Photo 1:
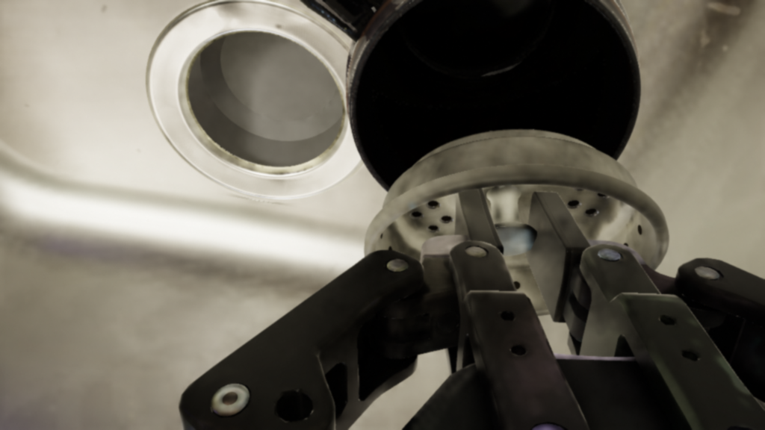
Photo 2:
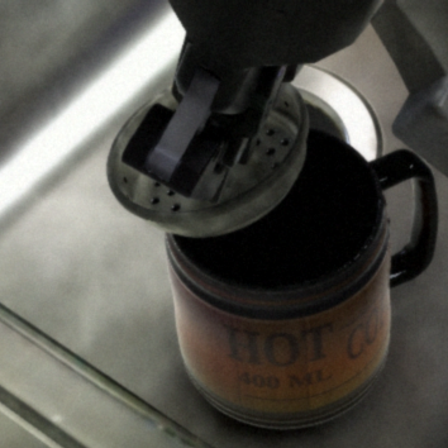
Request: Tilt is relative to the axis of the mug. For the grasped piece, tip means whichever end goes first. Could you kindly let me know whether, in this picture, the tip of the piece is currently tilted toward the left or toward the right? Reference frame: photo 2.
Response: The tip is tilted toward the right.
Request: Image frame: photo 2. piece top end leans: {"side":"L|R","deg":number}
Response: {"side":"L","deg":14}
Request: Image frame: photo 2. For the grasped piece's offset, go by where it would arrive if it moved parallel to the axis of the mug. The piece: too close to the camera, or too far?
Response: Too far
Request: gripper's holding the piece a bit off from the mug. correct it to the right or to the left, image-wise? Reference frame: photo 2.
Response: to the right
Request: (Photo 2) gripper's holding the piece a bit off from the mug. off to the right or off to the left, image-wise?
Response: to the left
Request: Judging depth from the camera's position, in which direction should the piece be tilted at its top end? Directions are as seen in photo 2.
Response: Toward the camera's position
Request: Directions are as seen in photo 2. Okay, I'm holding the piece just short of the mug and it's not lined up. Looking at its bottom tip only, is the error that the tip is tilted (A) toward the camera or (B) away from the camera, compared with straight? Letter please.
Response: A
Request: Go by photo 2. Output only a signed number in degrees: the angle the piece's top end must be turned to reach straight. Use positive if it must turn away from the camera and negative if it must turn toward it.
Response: -9
